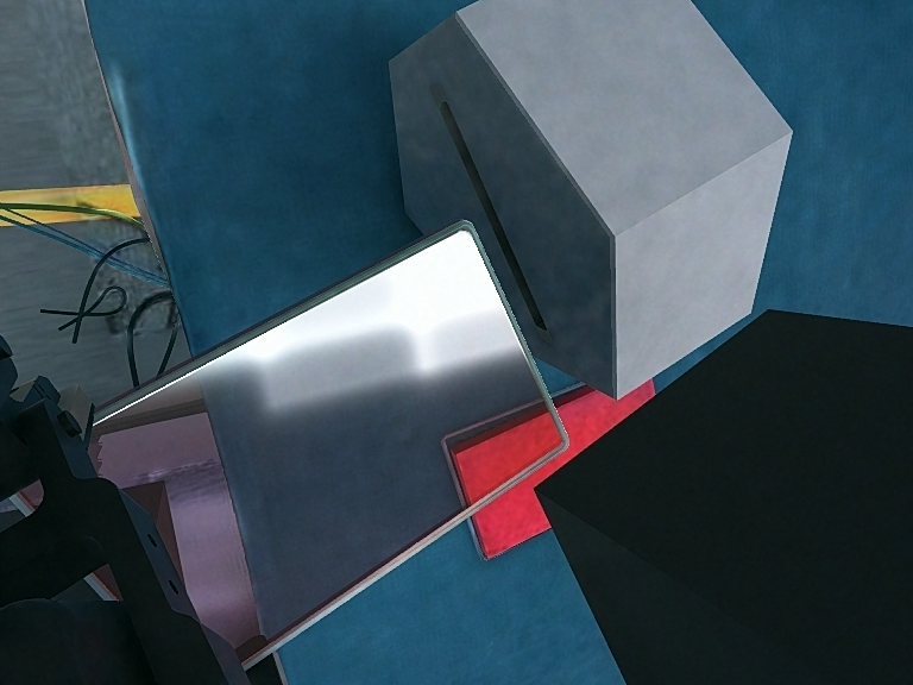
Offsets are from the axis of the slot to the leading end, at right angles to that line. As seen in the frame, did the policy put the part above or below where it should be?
Below

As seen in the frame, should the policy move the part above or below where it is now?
Above

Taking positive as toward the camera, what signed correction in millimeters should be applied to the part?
-20.7 mm
